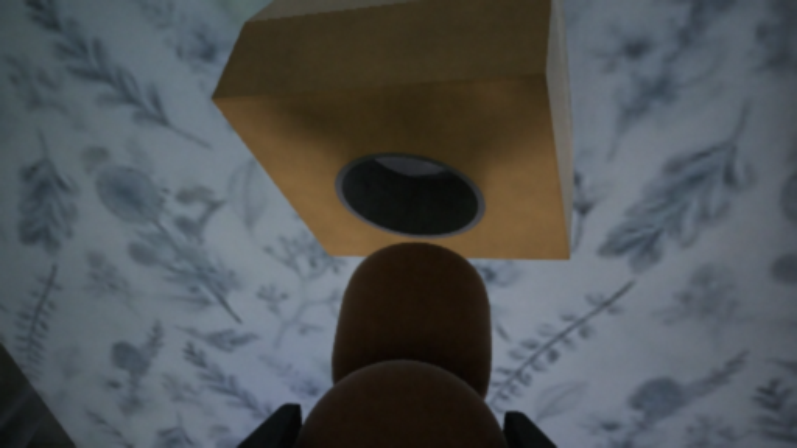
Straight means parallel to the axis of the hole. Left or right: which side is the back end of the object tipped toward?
Right

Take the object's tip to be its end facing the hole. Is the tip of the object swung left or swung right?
It's swung left.

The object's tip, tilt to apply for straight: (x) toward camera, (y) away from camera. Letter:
x

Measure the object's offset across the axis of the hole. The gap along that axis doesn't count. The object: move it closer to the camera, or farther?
Closer

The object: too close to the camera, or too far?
Too far

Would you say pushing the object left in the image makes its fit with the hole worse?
No

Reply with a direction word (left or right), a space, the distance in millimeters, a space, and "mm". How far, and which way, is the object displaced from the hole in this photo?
right 6.0 mm

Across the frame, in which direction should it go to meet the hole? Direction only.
left
